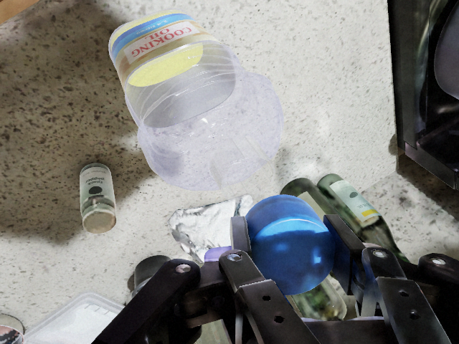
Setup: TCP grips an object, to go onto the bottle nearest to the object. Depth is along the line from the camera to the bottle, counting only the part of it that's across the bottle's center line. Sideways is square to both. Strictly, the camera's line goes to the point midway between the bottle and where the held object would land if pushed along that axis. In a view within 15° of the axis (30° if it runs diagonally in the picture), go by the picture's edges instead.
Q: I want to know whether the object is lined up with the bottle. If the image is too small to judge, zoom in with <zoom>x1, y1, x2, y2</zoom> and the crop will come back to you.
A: <zoom>140, 130, 340, 330</zoom>
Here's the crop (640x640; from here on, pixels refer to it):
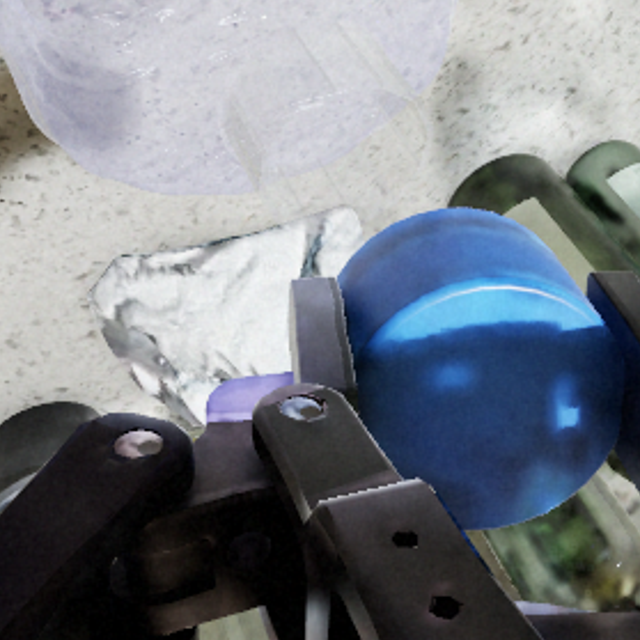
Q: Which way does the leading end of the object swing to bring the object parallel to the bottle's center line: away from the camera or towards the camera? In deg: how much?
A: Towards, 24.8°
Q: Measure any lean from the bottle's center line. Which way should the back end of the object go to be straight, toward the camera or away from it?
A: Away from the camera, by 24.8°.
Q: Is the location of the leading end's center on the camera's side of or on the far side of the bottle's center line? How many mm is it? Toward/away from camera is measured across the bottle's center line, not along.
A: Far side, 5.3 mm
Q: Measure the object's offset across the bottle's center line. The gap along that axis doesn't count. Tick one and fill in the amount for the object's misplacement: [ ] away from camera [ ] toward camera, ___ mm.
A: Away from camera, 5.3 mm
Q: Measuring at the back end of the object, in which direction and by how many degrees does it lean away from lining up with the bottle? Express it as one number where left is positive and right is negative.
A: +5.0°
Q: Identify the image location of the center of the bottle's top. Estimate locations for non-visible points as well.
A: (347, 162)
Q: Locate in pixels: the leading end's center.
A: (445, 320)
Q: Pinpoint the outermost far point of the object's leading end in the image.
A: (499, 412)
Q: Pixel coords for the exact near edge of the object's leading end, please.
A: (387, 222)
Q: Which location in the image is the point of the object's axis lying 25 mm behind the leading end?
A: (483, 407)
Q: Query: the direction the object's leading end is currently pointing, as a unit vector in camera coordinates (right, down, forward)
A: [-0.07, -0.33, 0.94]
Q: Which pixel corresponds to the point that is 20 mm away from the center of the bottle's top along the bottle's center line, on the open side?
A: (393, 231)
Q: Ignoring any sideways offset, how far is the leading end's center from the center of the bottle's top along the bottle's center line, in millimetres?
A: 37.6 mm
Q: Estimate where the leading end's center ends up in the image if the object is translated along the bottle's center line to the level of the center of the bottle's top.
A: (354, 180)
